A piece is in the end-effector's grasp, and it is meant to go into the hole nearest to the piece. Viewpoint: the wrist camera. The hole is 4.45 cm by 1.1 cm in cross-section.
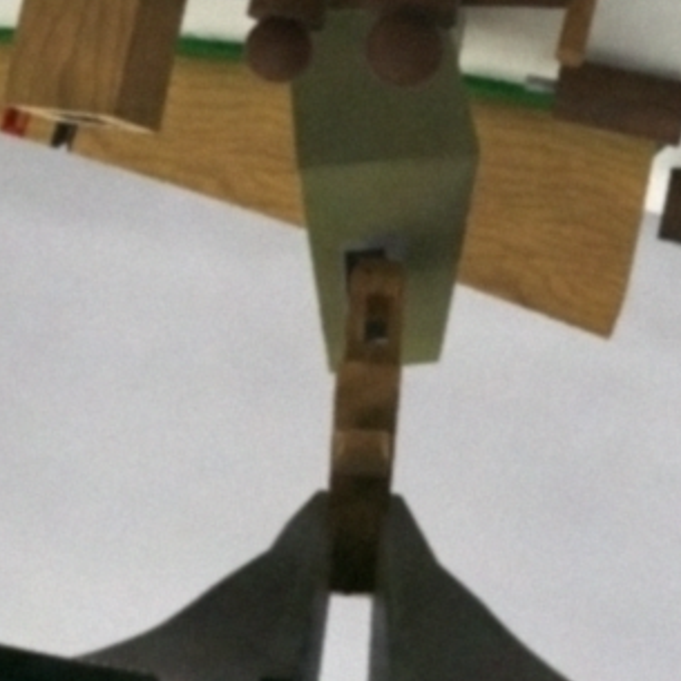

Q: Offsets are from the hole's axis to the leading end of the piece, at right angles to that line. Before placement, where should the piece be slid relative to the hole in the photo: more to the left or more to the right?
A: It should be slid more to the left.
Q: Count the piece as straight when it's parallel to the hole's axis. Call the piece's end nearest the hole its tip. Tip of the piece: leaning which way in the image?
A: Right
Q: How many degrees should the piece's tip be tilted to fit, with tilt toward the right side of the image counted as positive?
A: -11°
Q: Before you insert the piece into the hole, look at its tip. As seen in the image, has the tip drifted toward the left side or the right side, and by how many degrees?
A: The right side, 11 degrees
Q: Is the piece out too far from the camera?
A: No
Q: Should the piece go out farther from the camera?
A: Yes
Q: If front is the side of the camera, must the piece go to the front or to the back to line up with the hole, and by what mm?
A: To the back, 16.8 mm.
